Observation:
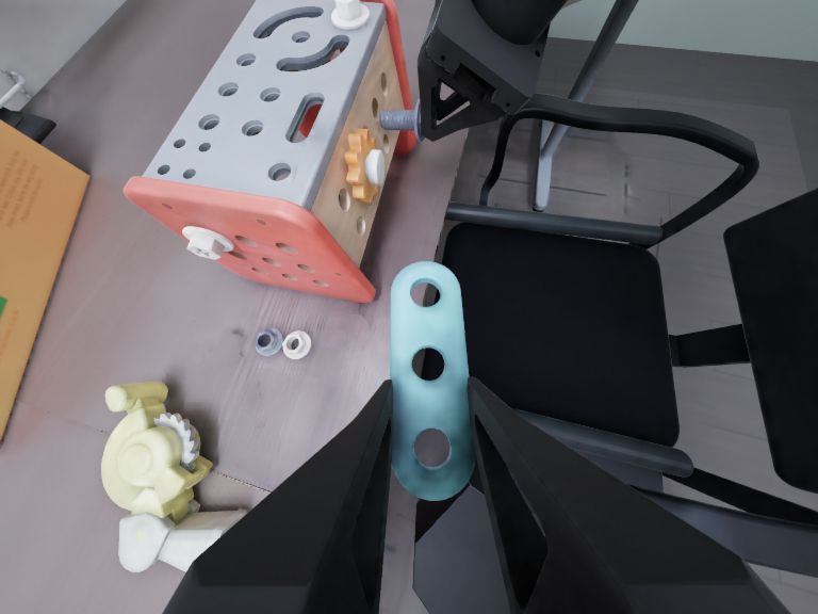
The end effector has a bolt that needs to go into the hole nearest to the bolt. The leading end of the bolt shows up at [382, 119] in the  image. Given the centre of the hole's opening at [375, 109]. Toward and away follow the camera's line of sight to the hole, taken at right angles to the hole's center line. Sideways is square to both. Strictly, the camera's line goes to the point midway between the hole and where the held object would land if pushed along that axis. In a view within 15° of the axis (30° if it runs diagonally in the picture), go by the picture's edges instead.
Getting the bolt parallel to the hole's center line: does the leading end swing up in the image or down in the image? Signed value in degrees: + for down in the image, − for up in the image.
3.0
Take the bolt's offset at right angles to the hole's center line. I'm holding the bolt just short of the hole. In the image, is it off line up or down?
down
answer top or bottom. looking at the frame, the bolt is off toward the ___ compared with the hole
bottom
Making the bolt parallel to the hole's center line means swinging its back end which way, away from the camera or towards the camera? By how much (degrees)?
3.9 degrees away
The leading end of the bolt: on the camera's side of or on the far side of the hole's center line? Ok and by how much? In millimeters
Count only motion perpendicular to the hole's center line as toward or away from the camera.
Hard to tell from this view: somewhere between 1.0 mm to the far side and 12.0 mm to the far side. A closer look or another angle would help.
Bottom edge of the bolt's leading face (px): [383, 128]
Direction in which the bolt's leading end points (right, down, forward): [-0.94, -0.21, 0.28]
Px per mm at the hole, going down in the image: 1.4
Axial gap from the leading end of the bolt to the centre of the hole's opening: 3.3 mm
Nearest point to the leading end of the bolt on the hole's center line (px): [379, 109]
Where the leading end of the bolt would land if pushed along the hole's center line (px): [379, 119]
